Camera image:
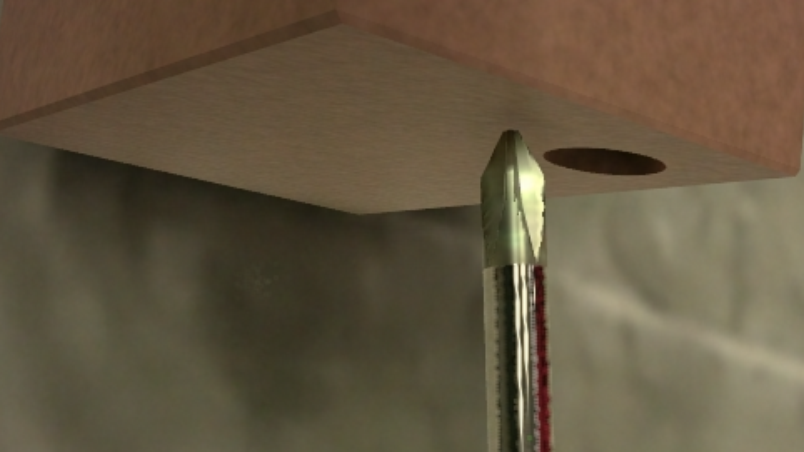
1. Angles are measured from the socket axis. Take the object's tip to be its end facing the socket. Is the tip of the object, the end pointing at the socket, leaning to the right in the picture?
No
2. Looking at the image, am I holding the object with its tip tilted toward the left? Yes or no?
Yes
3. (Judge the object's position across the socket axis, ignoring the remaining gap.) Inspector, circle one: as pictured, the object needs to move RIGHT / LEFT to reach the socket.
Right
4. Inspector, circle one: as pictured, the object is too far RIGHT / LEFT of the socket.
Left
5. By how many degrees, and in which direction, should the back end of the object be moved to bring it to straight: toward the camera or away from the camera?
3°, away from the camera
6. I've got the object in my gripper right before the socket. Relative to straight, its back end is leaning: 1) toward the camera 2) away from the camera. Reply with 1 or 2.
1
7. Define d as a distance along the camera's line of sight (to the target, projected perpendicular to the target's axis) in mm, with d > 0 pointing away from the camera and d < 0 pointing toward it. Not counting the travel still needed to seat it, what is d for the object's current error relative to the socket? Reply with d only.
-12.3
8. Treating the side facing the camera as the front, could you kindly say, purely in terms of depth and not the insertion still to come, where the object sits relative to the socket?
In front of it
